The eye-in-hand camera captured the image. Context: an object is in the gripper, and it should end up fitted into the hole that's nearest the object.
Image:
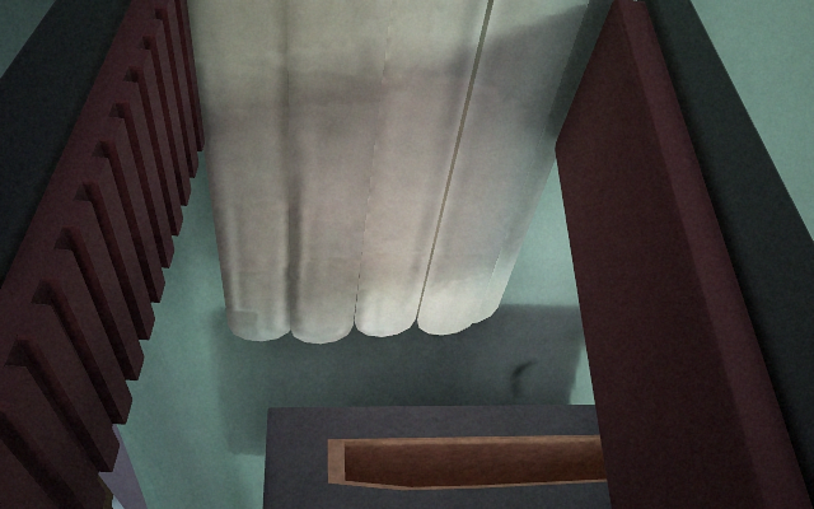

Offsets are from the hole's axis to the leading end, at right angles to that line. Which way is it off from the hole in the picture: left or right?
Left
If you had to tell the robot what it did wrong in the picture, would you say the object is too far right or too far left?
I'd say it's too far left.
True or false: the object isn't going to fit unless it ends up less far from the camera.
True
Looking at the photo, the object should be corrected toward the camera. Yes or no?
Yes
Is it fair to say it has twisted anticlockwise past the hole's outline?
Yes
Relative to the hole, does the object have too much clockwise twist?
No.
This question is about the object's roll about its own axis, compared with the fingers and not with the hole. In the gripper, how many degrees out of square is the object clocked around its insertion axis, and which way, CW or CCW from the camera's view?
8.2° CCW
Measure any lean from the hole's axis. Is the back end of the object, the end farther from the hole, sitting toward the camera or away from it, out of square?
Toward the camera
